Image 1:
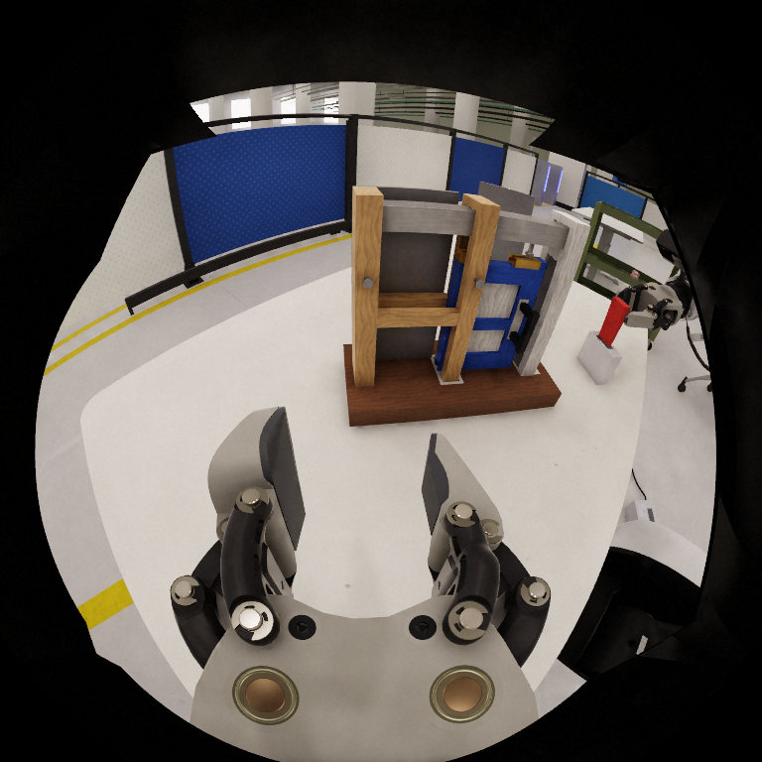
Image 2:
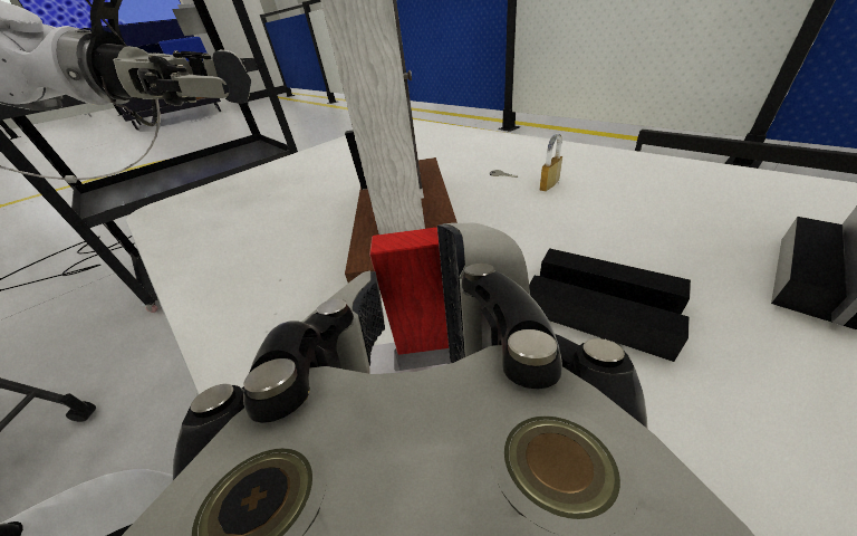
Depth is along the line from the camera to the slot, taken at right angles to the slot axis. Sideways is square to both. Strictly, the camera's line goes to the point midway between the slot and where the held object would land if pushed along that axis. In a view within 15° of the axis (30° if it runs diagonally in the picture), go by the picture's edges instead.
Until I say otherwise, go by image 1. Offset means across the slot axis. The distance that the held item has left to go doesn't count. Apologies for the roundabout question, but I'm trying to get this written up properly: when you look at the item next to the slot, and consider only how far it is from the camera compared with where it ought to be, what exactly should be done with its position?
Move it farther from the camera
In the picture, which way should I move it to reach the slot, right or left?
right
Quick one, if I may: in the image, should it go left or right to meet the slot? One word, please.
right
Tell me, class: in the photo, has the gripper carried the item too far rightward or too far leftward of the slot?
It has carried it too far leftward.
